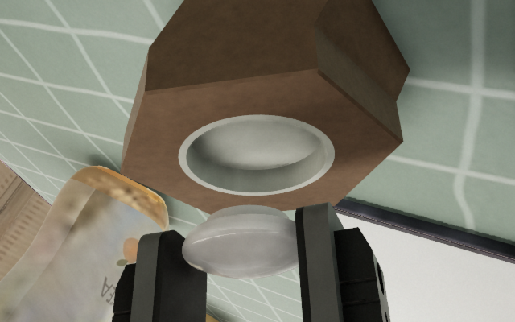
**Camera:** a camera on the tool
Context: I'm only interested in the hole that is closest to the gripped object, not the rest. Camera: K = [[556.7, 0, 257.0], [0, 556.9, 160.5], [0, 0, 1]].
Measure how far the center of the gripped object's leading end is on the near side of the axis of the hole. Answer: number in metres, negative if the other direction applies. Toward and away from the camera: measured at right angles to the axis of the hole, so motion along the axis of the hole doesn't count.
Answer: -0.0016
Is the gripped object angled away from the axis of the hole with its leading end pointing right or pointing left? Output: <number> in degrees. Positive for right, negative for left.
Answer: 0
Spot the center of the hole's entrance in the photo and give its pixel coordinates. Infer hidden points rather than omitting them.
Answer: (256, 160)
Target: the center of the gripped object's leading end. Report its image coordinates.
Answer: (247, 223)
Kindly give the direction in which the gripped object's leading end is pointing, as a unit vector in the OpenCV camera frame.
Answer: [-0.03, -0.86, 0.50]
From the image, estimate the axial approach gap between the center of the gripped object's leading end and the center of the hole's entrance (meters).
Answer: 0.0159
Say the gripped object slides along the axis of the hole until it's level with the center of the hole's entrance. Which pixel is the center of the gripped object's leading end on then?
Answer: (247, 163)
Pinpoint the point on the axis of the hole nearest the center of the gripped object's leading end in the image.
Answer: (258, 219)
